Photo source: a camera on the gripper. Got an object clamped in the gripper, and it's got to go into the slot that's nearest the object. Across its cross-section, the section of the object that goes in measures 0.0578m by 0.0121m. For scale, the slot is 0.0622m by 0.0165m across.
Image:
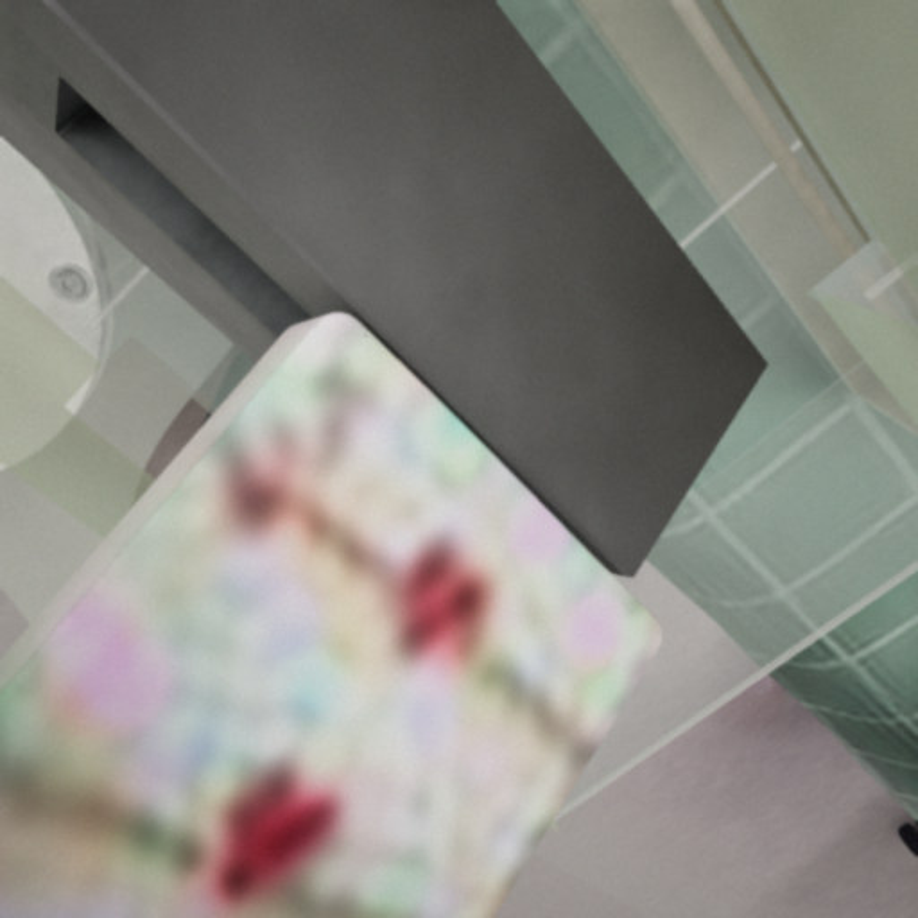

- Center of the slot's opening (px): (282, 317)
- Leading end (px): (498, 479)
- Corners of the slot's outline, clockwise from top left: (59, 74), (487, 484), (429, 476), (55, 131)
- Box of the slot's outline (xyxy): [55, 74, 487, 484]
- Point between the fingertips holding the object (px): (182, 911)
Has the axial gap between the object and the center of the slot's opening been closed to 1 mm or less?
Yes
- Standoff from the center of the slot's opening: 1 mm
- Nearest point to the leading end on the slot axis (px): (279, 320)
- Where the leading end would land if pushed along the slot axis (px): (501, 475)
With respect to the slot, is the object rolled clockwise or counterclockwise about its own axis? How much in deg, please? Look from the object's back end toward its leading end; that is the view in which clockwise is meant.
1° clockwise
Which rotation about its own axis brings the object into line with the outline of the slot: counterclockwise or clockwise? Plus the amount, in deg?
1° counterclockwise
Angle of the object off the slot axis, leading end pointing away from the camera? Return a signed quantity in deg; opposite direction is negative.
-1
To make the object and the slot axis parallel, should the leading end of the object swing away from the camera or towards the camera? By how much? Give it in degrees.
1° away
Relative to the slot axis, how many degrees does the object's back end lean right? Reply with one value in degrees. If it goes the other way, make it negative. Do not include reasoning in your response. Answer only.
0
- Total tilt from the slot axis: 1°
